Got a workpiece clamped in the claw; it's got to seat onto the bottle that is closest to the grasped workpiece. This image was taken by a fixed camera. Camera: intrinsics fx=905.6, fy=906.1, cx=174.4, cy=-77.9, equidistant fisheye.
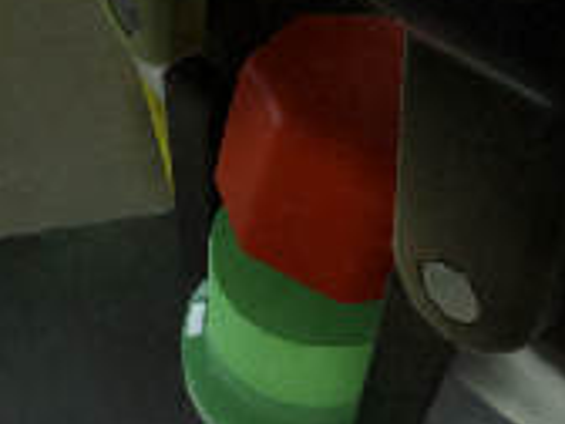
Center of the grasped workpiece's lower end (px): (347, 203)
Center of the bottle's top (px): (328, 244)
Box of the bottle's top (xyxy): [209, 154, 447, 349]
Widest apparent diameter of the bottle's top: 238 px
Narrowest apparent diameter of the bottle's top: 195 px
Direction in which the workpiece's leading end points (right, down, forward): [-0.15, 0.90, 0.41]
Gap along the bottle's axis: 3.7 mm
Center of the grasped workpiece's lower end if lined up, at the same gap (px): (331, 220)
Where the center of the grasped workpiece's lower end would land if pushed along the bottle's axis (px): (344, 227)
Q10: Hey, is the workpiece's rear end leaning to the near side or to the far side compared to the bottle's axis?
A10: Far side
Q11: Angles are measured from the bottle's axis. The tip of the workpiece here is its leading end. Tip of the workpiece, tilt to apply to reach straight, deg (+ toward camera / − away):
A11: -13°
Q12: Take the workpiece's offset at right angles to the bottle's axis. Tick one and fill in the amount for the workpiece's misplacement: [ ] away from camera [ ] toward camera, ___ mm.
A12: Away from camera, 2.1 mm
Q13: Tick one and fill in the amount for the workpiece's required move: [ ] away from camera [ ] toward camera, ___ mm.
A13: Toward camera, 2.1 mm
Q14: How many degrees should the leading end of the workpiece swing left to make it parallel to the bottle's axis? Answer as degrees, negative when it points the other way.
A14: -10
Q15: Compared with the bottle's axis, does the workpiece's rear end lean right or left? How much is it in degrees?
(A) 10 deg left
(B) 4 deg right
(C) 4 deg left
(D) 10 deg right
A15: D
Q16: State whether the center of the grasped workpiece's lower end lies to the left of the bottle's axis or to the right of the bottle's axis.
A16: Right
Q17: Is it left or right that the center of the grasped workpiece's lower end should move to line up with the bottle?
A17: Left
